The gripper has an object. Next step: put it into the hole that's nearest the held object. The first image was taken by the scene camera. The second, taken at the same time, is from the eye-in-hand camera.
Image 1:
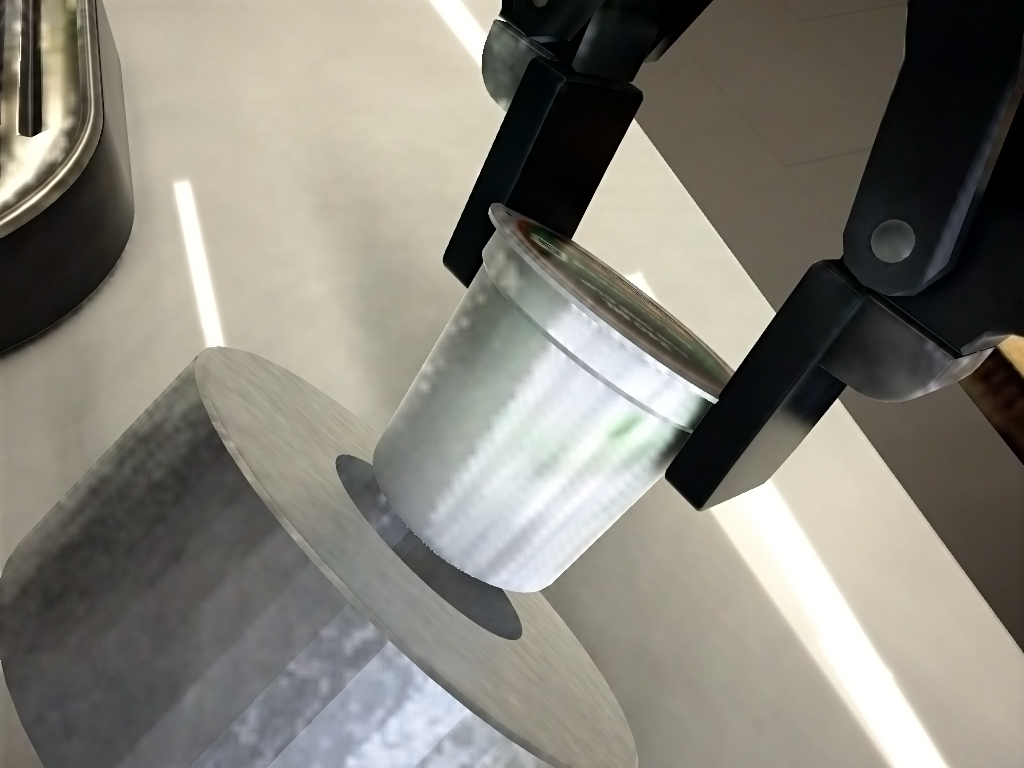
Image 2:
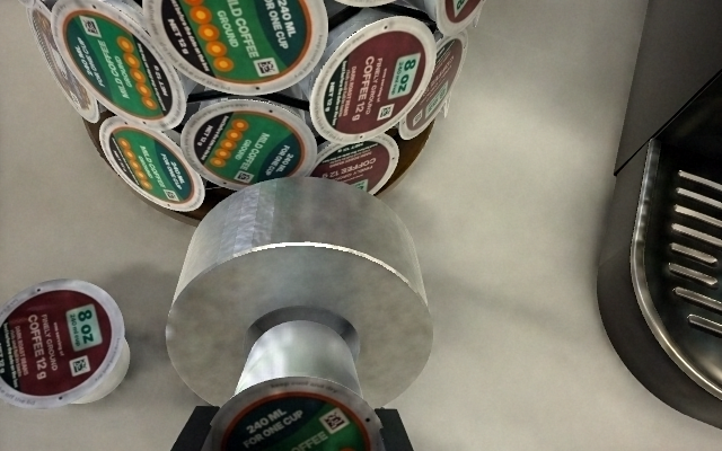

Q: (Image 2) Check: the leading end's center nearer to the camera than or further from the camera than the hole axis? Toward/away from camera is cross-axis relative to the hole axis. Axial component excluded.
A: Further
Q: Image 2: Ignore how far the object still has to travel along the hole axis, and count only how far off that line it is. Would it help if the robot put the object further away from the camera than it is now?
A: No
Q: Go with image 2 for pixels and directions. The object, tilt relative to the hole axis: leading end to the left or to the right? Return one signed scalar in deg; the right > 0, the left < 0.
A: +0.7
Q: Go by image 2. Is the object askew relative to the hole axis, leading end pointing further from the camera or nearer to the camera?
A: Further
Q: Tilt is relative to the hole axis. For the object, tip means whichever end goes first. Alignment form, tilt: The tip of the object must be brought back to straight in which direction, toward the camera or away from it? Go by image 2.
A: The tip must be brought back 16.0° toward the camera.
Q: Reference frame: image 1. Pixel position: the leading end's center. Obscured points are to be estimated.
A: (460, 517)
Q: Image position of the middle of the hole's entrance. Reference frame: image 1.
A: (430, 543)
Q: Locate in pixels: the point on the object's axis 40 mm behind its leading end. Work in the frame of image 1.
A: (610, 326)
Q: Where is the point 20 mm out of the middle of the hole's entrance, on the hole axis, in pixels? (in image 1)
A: (516, 455)
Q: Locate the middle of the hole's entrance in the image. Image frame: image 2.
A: (301, 348)
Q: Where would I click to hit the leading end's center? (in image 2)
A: (300, 363)
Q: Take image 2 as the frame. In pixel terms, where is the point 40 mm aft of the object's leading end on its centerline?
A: (296, 443)
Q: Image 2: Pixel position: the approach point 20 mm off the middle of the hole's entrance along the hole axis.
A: (300, 394)
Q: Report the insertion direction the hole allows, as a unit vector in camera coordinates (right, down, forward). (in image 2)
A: [-0.06, -0.58, 0.81]
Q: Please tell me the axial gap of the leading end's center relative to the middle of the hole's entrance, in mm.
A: 6.3 mm
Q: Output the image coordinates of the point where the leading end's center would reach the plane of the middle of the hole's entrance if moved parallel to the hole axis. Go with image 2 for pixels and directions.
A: (301, 349)
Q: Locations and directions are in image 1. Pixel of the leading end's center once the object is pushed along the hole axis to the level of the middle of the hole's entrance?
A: (433, 545)
